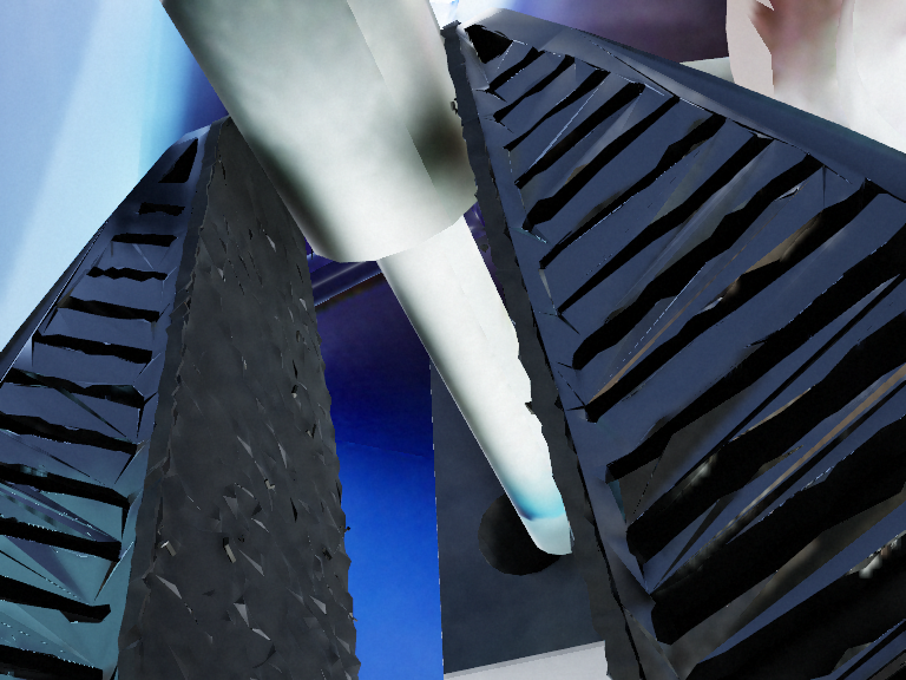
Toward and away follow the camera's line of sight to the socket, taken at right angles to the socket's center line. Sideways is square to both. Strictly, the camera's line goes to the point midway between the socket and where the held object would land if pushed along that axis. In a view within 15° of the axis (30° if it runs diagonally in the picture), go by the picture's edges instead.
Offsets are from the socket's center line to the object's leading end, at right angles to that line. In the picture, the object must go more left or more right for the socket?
More left
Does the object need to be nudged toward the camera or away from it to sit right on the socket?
Away from it
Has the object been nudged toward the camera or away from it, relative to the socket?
Toward it
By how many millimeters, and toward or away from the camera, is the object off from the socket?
4 mm toward the camera.
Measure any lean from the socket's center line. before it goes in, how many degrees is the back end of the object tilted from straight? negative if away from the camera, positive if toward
-4°
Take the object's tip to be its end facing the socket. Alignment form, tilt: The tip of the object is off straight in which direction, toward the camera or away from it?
The tip is off straight by 4° toward the camera.
